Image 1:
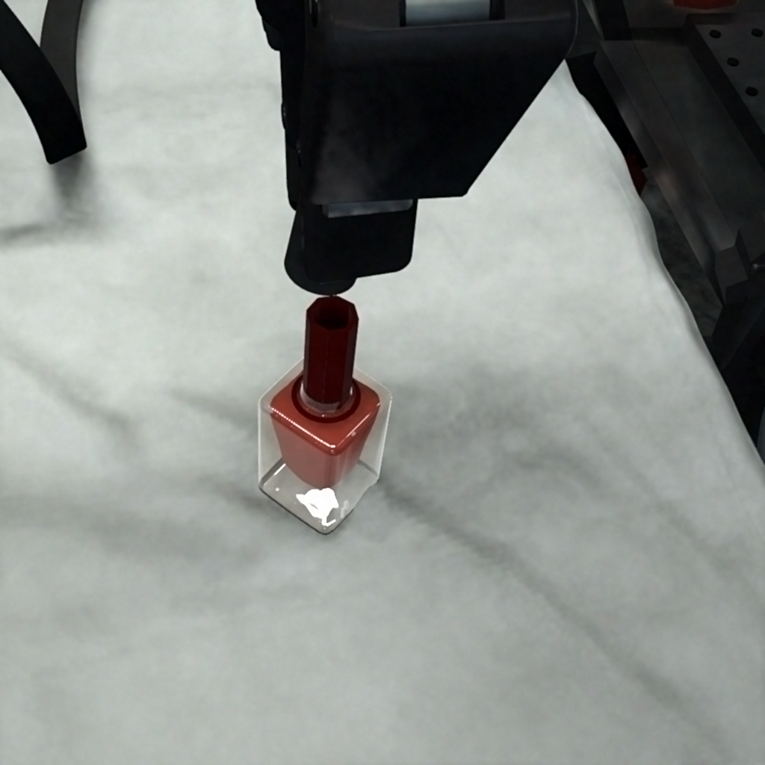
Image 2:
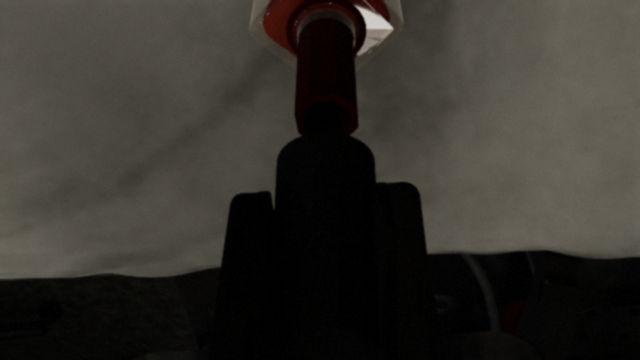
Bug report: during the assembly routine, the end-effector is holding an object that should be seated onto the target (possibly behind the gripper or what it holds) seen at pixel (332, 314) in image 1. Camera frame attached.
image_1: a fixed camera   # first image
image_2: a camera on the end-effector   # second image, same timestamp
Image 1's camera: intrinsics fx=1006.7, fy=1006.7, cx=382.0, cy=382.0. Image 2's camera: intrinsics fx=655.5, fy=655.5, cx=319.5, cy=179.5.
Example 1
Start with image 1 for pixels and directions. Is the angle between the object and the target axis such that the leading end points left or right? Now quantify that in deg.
left, 9 degrees
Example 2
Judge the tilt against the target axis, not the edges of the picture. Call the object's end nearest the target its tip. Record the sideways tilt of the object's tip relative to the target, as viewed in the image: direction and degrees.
Left, 9°
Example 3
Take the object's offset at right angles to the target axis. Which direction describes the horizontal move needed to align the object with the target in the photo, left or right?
Right
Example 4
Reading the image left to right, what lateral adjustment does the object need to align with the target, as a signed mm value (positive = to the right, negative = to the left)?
+4 mm
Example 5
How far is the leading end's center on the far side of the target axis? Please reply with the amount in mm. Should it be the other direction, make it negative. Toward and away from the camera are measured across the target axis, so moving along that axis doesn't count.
-1
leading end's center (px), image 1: (320, 268)
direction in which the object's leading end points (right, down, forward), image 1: [-0.24, 0.61, 0.76]
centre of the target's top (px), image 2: (326, 120)
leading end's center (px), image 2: (325, 163)
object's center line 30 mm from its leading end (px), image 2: (327, 324)
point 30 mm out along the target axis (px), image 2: (327, 237)
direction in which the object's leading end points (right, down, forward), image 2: [0.00, -0.80, 0.60]
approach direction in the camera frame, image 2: [0.00, -0.69, 0.72]
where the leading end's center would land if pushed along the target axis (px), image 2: (325, 105)
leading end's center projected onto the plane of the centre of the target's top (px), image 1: (317, 315)
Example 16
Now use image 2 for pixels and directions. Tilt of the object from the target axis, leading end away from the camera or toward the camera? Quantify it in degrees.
toward, 9 degrees
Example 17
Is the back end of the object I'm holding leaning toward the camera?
No.
